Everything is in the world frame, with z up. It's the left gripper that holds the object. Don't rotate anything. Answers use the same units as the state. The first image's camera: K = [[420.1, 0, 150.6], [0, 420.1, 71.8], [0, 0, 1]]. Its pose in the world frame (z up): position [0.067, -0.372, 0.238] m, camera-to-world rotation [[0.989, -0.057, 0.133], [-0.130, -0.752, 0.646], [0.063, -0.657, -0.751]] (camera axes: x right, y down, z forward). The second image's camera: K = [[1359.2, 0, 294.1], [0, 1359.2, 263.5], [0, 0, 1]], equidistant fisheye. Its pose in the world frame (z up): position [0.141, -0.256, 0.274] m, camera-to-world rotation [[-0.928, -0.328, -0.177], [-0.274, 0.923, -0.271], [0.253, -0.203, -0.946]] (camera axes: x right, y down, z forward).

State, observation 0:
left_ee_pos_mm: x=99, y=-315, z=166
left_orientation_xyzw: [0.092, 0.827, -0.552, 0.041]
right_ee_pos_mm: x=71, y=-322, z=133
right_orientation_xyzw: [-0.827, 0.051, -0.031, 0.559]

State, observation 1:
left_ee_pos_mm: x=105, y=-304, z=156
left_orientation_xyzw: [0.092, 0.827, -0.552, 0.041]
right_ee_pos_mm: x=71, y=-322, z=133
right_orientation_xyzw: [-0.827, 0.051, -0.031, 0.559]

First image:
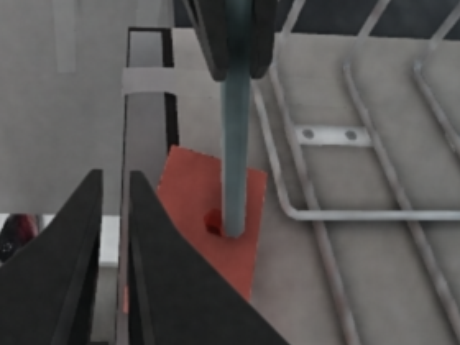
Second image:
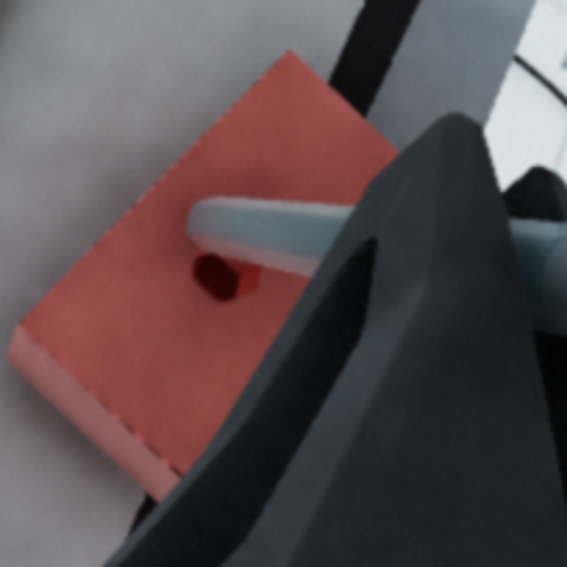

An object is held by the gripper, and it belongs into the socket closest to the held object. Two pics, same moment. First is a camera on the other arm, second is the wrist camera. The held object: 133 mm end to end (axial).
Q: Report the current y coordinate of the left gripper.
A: -304 mm
